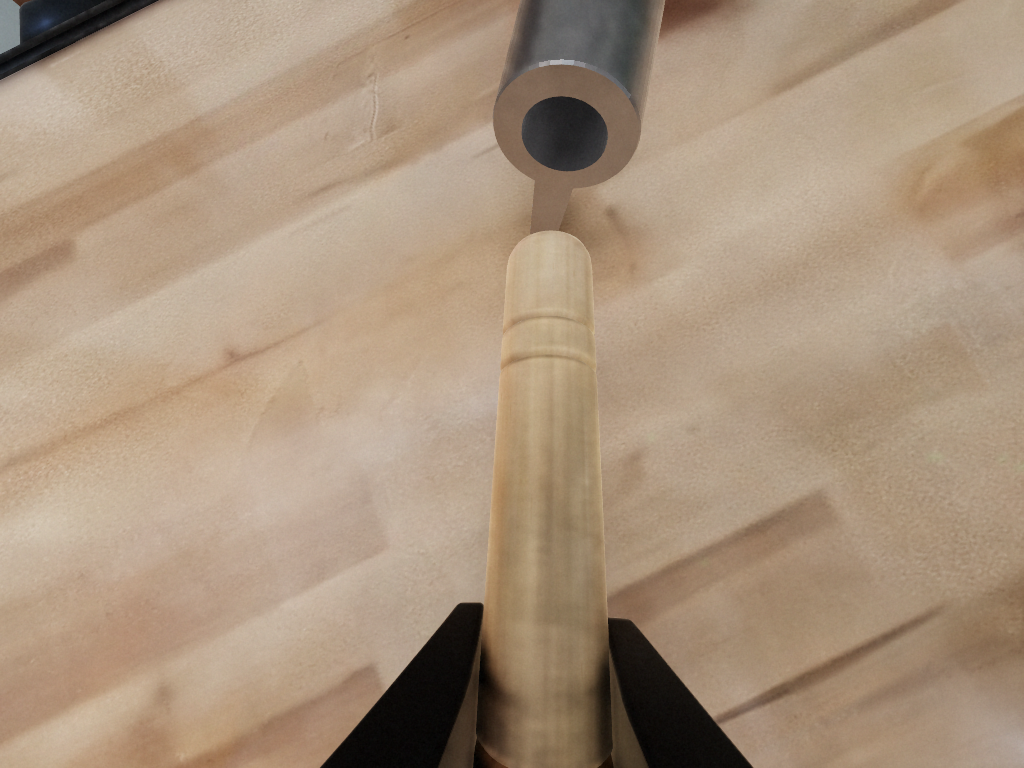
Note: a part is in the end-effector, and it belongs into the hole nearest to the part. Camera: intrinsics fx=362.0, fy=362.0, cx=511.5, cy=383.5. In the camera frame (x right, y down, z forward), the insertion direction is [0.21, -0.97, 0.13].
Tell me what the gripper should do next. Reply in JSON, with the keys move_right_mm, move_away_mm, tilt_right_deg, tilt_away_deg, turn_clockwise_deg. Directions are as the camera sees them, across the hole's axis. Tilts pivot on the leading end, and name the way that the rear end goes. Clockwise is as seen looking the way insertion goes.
{"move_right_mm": -2.0, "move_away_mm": -1.8, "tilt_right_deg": -9, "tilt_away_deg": 14, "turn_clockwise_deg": 0}
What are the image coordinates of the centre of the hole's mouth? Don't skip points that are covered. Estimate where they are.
[563, 138]
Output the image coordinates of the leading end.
[549, 252]
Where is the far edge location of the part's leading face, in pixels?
[545, 275]
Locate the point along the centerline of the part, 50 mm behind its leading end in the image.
[545, 516]
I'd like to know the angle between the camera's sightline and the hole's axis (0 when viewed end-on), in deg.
48°
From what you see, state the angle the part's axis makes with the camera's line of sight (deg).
49°
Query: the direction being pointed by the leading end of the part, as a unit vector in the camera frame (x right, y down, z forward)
[0.05, -0.93, 0.36]
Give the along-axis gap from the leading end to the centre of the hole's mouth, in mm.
24 mm
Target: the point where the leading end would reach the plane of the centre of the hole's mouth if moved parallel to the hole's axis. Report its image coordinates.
[571, 147]
